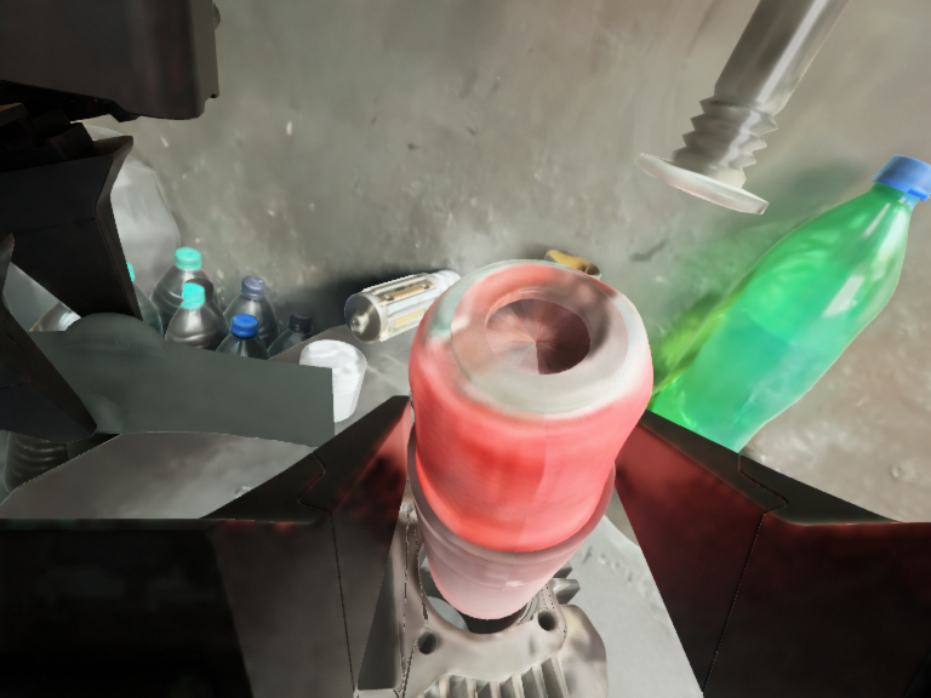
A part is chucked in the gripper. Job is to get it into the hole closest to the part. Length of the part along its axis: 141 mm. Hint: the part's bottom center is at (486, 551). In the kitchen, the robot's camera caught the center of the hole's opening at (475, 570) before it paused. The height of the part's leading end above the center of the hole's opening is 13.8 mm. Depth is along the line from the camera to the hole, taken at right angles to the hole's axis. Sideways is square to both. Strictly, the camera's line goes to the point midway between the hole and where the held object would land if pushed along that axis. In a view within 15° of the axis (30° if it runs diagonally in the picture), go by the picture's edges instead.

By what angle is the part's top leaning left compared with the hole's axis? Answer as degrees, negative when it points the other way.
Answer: +4
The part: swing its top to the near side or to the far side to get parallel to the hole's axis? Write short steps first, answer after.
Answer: If it were straight, the part would be seen about 38° from end-on
It's seen about 13° from end-on
Its top leans 38 - 13 = 25° to the near side, so its bottom points to the far side
So: far side
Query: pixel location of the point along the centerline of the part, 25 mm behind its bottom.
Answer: (490, 535)
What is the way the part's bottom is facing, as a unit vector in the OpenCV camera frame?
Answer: [-0.02, 0.60, 0.80]
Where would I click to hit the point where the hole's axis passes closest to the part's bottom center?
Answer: (486, 551)
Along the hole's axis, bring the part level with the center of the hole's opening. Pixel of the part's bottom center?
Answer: (475, 570)
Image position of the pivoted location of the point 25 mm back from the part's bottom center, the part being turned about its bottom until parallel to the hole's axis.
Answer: (509, 514)
